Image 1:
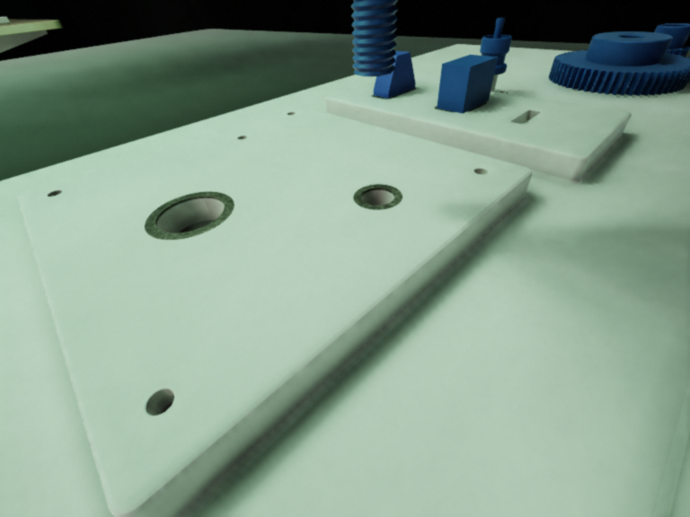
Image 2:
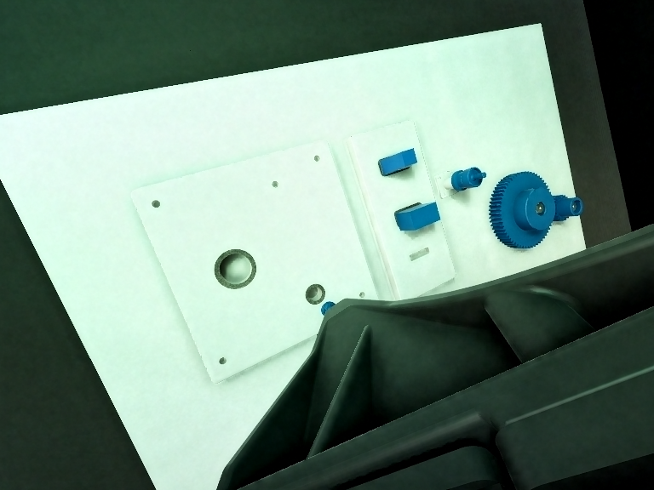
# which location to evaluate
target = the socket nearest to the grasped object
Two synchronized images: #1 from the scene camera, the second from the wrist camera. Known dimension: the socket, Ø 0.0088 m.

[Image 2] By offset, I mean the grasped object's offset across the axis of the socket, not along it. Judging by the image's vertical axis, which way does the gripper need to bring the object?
Up
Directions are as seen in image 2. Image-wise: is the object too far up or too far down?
Too far down
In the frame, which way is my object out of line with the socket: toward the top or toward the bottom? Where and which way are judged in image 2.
bottom
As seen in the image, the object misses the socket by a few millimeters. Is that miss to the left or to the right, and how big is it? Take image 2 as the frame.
To the left, 2 mm
